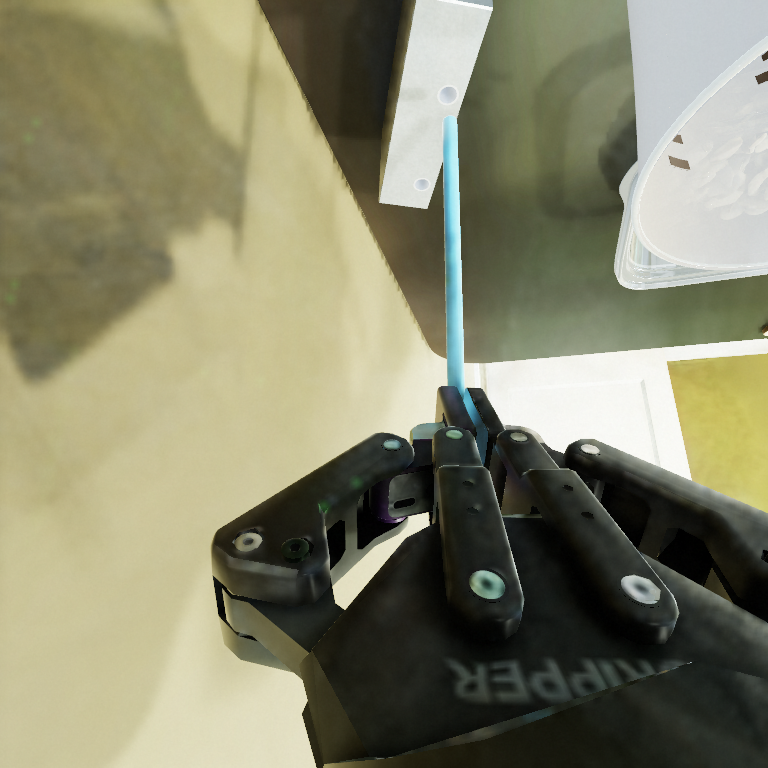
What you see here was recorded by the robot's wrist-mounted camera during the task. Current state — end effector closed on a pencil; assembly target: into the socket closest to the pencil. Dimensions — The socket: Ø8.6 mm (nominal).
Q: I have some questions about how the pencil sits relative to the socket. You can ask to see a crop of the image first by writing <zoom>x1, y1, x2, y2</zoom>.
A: <zoom>380, 50, 500, 170</zoom>
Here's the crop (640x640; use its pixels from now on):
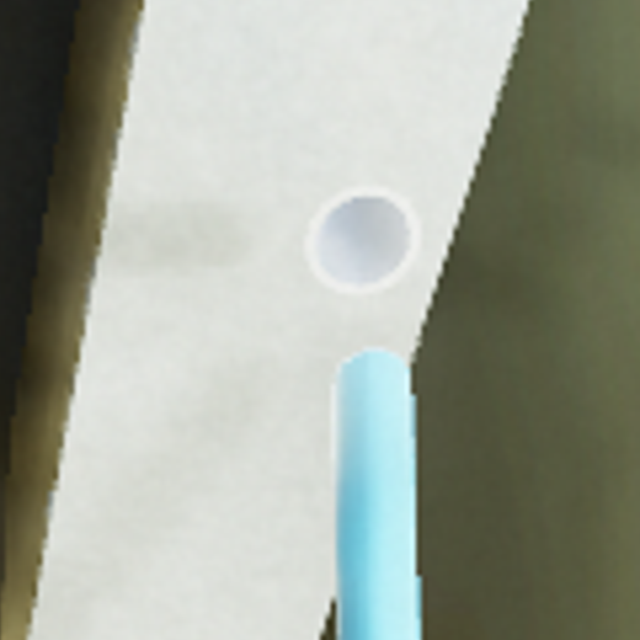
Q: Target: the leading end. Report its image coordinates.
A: [371, 375]
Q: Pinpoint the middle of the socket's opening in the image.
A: [362, 241]
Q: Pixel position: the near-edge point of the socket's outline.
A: [361, 195]
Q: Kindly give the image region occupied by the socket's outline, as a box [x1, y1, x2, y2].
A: [315, 195, 409, 285]
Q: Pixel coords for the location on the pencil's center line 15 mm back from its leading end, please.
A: [374, 515]
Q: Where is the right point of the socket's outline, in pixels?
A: [410, 234]
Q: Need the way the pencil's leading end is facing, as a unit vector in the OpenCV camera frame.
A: [0.02, -0.97, 0.25]
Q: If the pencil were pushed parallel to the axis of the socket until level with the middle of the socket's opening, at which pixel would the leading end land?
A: [367, 243]
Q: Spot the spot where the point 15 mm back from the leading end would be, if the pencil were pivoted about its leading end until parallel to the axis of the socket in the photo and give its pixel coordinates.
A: [374, 500]
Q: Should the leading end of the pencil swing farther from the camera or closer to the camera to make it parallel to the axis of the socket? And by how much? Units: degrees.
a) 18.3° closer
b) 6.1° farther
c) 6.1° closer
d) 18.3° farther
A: b
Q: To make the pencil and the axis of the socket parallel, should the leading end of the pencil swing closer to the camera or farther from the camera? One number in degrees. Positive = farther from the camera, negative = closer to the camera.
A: 6.1
